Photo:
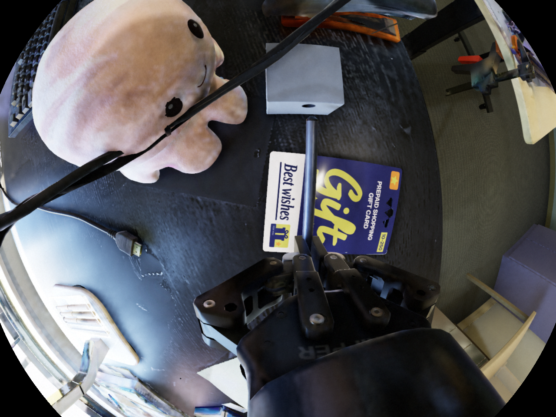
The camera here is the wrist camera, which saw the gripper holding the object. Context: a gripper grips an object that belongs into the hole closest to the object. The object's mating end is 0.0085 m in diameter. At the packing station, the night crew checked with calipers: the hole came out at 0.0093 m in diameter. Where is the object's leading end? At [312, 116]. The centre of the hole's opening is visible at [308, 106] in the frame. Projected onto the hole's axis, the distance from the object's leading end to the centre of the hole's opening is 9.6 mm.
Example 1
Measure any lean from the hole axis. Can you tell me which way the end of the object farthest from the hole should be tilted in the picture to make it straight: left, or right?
Right
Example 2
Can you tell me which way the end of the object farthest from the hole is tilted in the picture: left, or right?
Left
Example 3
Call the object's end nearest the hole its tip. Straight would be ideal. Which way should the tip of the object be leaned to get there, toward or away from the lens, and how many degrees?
Away from the lens, 4°
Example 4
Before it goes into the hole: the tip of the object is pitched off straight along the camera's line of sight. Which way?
Toward the lens
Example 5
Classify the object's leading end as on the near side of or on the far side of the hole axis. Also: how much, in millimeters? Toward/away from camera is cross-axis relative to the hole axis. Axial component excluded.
Hard to tell from this view: somewhere between 13 mm to the near side and 0 mm. A closer look or another angle would help.
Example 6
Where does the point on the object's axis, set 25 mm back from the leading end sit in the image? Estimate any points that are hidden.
[311, 150]
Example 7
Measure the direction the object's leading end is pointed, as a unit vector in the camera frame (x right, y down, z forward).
[0.00, -0.95, -0.31]
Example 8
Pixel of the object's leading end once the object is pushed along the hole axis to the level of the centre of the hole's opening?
[311, 103]
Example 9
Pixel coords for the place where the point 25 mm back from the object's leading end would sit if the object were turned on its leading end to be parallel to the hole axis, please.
[313, 150]
